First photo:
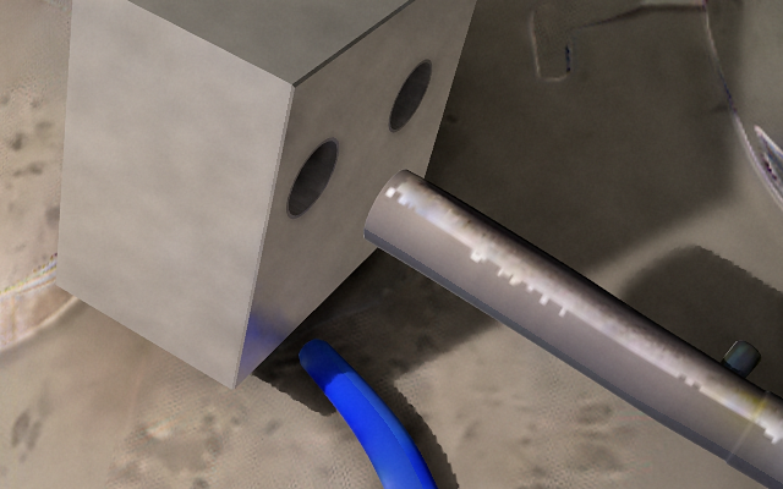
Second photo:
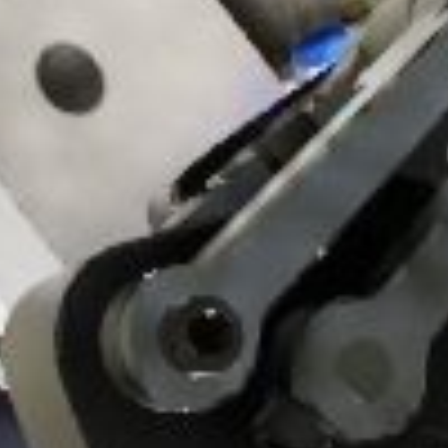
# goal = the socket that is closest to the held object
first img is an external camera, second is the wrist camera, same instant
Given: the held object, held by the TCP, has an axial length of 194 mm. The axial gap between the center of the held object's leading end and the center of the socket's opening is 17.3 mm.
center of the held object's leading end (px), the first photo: (383, 203)
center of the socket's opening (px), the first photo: (313, 178)
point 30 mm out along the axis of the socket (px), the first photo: (430, 241)
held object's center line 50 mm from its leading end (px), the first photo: (585, 324)
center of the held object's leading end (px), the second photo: (201, 206)
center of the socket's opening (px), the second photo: (181, 221)
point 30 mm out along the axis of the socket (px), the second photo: (234, 186)
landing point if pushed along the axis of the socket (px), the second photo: (172, 225)
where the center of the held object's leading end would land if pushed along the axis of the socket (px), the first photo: (316, 167)
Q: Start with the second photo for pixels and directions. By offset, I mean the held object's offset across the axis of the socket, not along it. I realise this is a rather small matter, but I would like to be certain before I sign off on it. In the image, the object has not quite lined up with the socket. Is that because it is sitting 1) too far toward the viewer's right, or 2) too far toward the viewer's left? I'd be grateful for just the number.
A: 2
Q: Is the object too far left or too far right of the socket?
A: left
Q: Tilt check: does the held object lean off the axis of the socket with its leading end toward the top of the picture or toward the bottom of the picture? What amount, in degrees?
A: down, 3 deg
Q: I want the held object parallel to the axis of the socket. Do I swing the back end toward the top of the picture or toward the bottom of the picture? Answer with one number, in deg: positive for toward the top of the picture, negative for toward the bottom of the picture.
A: -3
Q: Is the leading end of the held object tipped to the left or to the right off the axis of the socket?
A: left
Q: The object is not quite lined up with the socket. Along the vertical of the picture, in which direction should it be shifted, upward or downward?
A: Upward
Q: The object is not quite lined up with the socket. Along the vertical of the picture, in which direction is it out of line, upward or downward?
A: Downward
